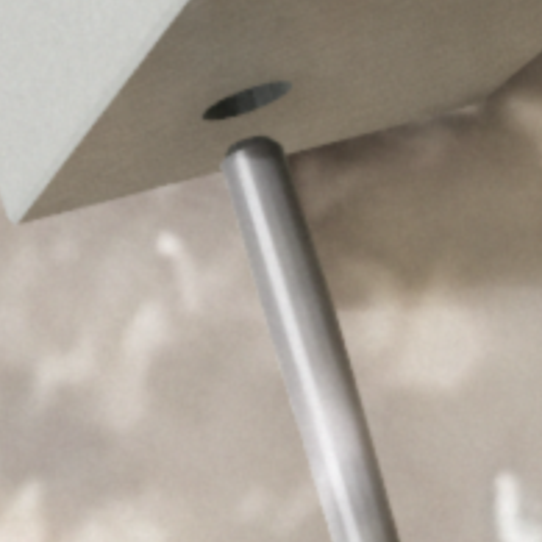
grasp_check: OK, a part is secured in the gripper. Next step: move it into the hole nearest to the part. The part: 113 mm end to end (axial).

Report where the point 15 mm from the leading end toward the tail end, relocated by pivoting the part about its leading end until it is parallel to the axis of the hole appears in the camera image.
(318, 358)
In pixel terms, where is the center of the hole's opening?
(246, 101)
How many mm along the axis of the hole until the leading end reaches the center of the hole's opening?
2.7 mm
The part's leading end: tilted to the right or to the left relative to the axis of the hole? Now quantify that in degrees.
1 degree right
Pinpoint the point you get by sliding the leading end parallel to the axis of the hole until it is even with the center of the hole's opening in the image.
(234, 104)
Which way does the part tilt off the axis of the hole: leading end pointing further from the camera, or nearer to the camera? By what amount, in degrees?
4 degrees further
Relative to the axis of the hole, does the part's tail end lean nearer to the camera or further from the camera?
nearer
